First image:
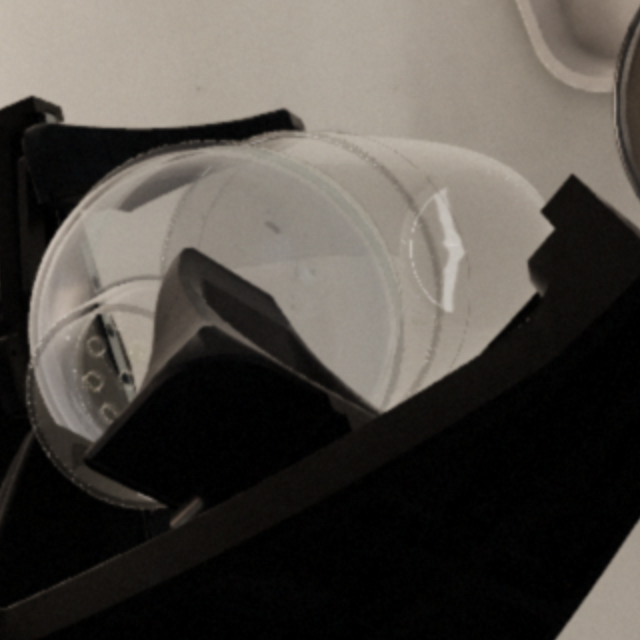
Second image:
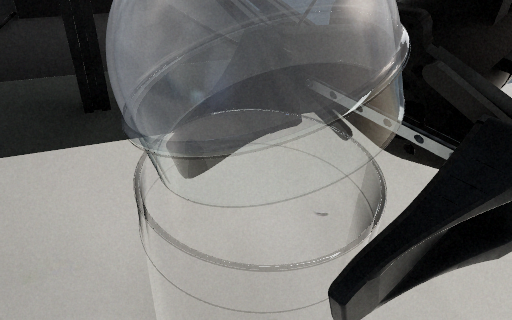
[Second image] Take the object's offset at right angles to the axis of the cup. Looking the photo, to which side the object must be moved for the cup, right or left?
Left

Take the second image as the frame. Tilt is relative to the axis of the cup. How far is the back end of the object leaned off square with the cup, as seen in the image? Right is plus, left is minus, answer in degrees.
-19°

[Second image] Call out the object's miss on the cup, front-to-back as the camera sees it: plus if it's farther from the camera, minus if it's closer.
+3.0 mm
